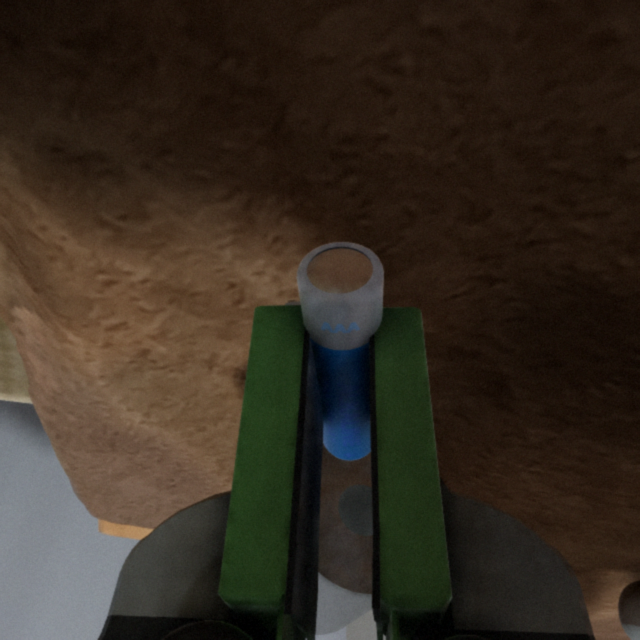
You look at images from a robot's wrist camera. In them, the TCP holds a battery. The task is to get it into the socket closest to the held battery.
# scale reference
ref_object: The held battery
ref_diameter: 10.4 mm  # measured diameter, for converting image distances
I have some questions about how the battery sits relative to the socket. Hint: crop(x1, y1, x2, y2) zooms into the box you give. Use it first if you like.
crop(150, 260, 500, 610)
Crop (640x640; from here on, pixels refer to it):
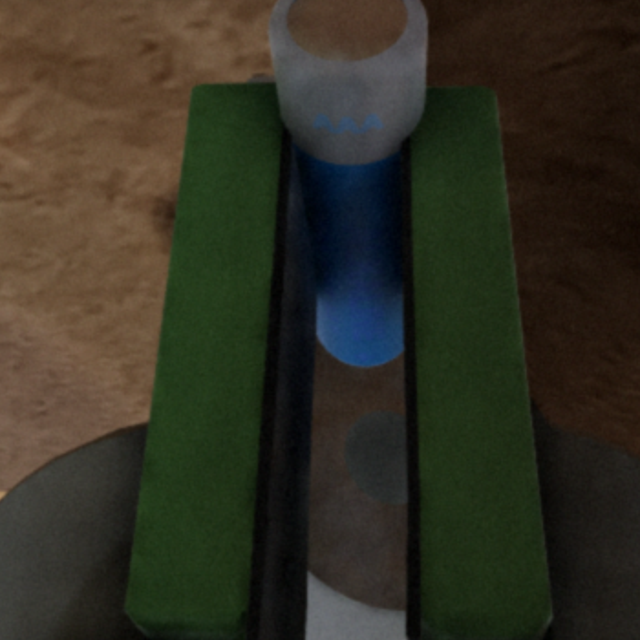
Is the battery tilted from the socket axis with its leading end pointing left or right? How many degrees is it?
right, 17.9 deg
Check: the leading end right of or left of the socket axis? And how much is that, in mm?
left, 9.4 mm
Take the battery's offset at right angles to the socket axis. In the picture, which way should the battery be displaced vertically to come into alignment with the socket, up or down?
Down
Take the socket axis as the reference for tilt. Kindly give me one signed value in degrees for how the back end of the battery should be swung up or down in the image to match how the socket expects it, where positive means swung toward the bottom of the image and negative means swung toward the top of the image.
-1.7°
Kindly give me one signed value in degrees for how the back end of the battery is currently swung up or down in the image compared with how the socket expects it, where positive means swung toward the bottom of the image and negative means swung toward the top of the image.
+1.7°
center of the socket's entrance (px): (389, 455)
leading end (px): (365, 325)
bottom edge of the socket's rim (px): (392, 504)
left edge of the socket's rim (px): (344, 451)
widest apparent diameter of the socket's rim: 98 px
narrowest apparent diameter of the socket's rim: 84 px
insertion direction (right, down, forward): [-0.24, 0.64, 0.73]
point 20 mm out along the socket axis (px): (447, 386)
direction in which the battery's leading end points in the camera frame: [0.07, 0.63, 0.77]
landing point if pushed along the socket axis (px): (313, 412)
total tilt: 18.0 deg
